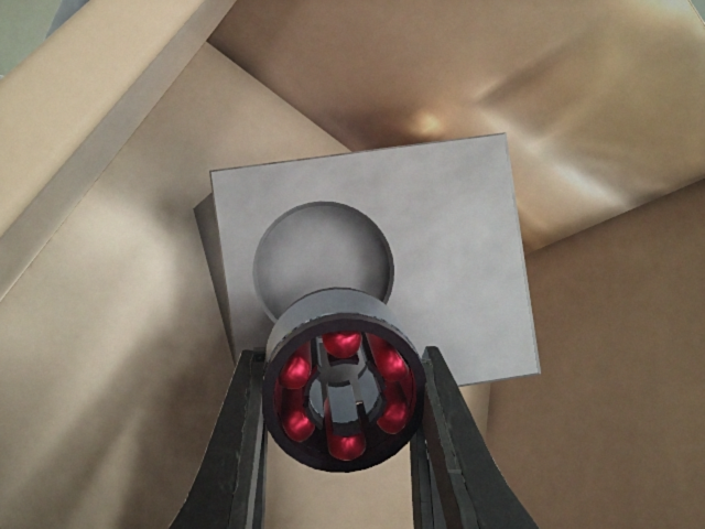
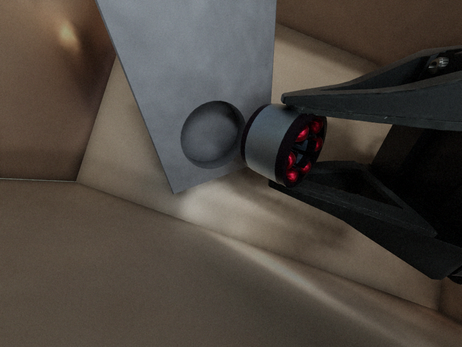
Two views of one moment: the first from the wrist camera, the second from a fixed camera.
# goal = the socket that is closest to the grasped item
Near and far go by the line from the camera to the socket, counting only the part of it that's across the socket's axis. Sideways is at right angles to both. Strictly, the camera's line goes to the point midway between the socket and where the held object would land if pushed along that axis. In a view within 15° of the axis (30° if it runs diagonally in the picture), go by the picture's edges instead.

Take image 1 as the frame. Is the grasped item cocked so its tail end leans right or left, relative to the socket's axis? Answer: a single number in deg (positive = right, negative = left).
2.6

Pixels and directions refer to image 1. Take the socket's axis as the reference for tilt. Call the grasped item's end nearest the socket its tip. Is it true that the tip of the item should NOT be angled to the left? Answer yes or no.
yes

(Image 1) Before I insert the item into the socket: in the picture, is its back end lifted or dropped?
Dropped

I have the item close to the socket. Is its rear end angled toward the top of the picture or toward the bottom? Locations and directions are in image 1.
Bottom

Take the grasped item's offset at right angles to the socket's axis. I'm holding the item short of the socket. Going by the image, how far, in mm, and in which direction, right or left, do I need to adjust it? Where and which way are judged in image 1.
3.3 mm, left

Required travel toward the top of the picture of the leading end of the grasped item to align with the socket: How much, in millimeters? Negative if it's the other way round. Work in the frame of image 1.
20.7
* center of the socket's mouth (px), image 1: x=324, y=271
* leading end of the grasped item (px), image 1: x=337, y=354
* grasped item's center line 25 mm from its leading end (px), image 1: x=346, y=400
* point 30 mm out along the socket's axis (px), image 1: x=324, y=271
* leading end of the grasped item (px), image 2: x=264, y=138
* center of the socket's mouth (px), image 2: x=216, y=138
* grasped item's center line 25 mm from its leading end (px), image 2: x=308, y=153
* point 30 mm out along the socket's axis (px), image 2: x=242, y=162
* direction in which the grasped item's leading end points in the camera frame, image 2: [-0.66, -0.40, 0.64]
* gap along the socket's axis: 16.6 mm
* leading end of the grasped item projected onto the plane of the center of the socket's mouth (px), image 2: x=247, y=128
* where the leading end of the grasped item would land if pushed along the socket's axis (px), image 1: x=335, y=345
